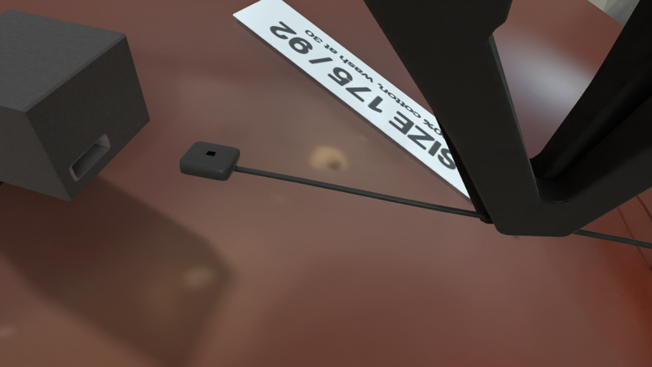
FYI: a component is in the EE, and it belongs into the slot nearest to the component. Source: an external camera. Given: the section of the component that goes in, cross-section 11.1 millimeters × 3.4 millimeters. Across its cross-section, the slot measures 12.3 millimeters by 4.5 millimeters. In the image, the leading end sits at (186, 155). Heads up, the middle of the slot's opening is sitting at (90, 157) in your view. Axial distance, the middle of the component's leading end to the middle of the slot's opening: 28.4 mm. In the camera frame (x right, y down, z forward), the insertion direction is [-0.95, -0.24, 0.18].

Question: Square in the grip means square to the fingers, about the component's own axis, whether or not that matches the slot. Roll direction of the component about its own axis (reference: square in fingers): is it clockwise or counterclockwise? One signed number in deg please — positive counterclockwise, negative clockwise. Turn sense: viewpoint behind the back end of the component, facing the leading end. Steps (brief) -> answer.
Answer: Across its leading end, its midline runs from (186, 148) to (186, 162)
Square in the fingers, that would run from (185, 150) to (187, 160)
So it's rolled about 18° clockwise
=> -18
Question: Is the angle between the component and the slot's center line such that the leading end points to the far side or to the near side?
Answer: near side
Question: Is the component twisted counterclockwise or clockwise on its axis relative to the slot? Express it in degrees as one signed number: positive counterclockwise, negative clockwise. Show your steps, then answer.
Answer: Across its leading end, its midline runs from (186, 148) to (186, 162)
Matched to the slot, that would run from (185, 150) to (187, 161)
So it's rolled about 15° clockwise
=> -15
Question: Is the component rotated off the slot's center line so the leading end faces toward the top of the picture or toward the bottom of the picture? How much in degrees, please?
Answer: down, 4 degrees
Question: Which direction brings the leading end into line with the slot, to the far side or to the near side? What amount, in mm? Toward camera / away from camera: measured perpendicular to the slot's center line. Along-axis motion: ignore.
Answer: far side, 7.6 mm
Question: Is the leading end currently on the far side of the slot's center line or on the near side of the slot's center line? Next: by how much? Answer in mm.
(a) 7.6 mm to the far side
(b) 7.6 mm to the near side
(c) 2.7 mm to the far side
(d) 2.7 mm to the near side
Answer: b
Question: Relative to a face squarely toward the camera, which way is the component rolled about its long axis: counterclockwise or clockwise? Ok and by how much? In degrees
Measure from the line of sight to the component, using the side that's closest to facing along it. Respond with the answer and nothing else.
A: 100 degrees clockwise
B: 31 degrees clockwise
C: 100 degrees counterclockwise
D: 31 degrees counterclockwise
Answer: D
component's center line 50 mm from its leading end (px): (411, 199)
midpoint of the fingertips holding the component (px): (522, 225)
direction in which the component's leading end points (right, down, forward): [-0.98, -0.19, 0.05]
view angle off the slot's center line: 52 degrees
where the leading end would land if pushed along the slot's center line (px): (76, 126)
